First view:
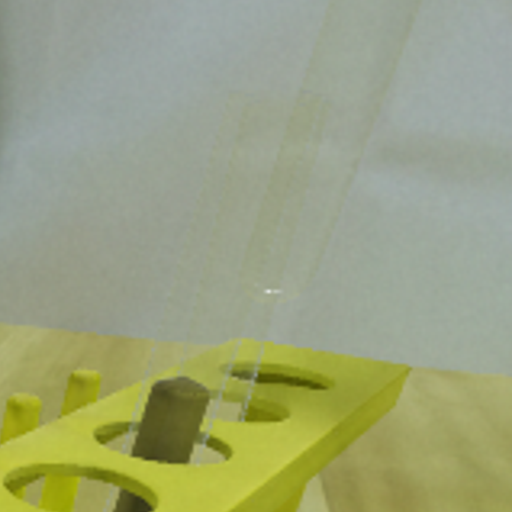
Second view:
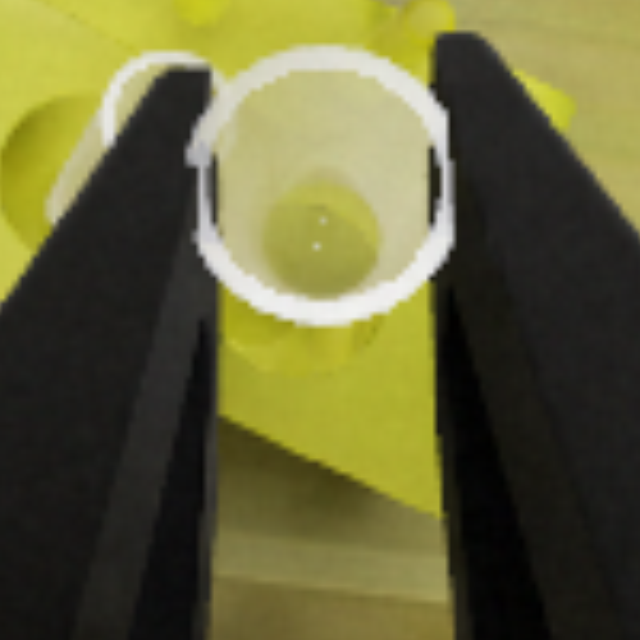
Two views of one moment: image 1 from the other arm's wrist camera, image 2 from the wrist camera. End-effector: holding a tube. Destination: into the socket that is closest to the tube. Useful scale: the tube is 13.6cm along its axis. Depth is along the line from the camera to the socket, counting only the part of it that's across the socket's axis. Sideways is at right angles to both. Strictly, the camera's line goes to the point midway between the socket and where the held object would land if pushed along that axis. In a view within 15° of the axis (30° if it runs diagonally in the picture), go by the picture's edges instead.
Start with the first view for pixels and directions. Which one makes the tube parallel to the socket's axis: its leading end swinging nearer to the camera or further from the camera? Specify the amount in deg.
Nearer, 6°

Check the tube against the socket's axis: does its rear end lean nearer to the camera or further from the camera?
Nearer

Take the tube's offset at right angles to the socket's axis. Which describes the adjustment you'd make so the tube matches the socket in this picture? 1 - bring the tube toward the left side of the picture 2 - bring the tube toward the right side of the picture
2

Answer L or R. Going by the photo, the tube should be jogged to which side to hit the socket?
R
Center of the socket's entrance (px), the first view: (275, 375)
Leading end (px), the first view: (265, 302)
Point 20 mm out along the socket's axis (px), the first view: (307, 282)
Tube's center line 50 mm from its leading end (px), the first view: (363, 33)
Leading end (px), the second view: (321, 240)
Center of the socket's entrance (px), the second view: (300, 291)
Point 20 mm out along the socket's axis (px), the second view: (317, 290)
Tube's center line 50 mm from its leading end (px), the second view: (322, 229)
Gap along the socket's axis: 15.2 mm
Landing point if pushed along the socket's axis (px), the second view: (308, 244)
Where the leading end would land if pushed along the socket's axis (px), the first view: (243, 371)

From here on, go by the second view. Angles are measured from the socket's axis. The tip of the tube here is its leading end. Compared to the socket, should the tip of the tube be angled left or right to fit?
Left.

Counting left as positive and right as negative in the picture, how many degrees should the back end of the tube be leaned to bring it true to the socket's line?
-6°
